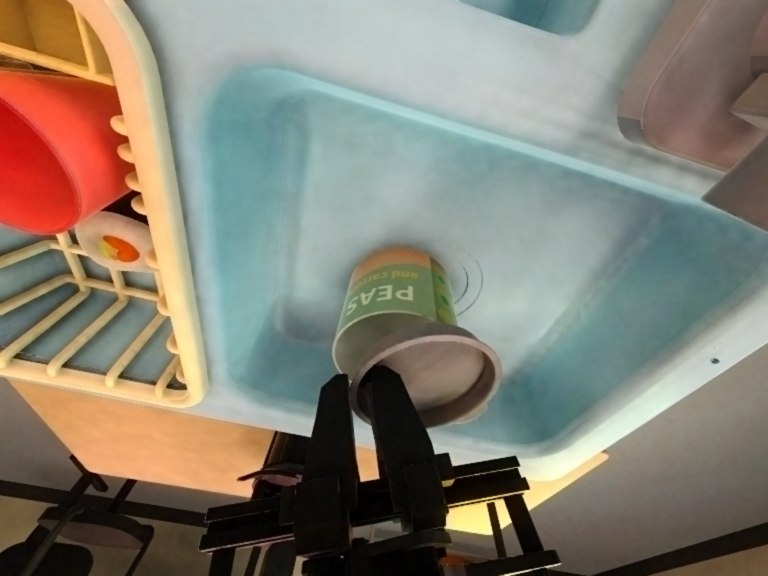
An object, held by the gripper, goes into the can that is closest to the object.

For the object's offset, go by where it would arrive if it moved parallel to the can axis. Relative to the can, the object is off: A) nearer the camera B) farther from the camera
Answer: A

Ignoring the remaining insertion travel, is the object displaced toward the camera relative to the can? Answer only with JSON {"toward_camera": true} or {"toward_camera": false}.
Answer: {"toward_camera": true}

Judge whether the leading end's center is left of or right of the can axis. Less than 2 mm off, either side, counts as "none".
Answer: Right

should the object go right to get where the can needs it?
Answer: no

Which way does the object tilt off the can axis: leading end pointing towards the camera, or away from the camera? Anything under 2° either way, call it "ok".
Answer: ok

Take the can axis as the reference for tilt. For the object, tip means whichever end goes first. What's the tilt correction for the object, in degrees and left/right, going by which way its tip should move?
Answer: 11° right

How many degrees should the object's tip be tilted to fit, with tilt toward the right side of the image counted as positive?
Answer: 11°
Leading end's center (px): (421, 371)
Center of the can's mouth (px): (396, 359)
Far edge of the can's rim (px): (398, 396)
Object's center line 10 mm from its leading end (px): (426, 390)
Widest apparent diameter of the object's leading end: 131 px
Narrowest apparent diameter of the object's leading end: 83 px
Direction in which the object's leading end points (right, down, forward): [-0.13, -0.58, 0.80]
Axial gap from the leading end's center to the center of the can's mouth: 0.78 cm
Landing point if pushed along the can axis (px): (420, 358)
